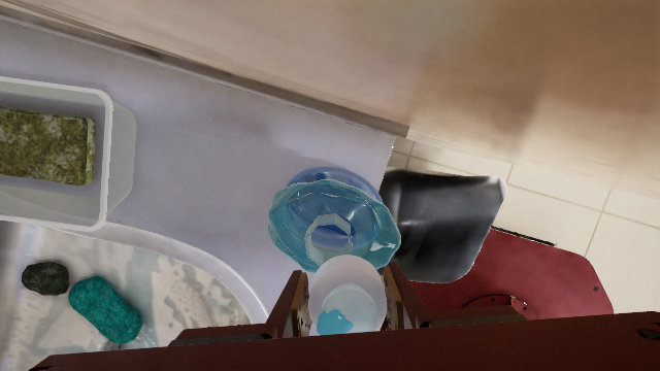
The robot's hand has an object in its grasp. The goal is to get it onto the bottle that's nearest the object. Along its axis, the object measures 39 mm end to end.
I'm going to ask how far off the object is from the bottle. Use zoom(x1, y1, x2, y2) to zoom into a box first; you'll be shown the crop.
zoom(250, 161, 460, 371)
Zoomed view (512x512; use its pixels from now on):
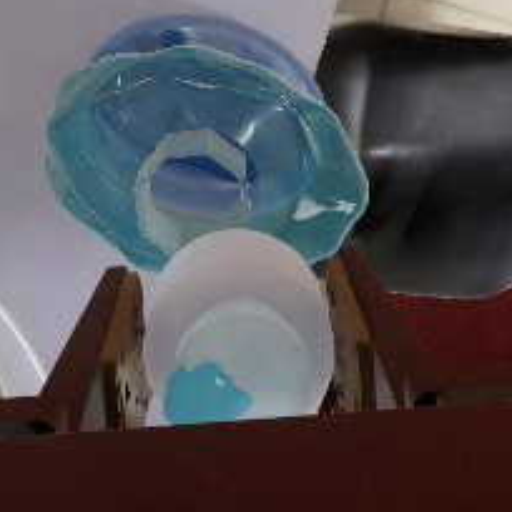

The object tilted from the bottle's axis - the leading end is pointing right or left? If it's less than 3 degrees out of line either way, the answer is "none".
none

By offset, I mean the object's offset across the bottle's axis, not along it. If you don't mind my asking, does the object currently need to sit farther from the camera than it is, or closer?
closer

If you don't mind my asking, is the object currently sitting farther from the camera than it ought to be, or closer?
farther

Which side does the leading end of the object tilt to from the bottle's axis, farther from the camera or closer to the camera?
farther

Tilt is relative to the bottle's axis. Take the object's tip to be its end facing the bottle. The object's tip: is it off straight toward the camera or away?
Away, by 4°.
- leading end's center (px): x=237, y=314
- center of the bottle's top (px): x=192, y=205
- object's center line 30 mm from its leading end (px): x=239, y=375
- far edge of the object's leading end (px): x=234, y=399
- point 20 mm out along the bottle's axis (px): x=189, y=233
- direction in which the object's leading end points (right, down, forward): [0.03, -0.06, 1.00]
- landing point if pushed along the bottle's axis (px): x=235, y=252
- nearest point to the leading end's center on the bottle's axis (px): x=186, y=258
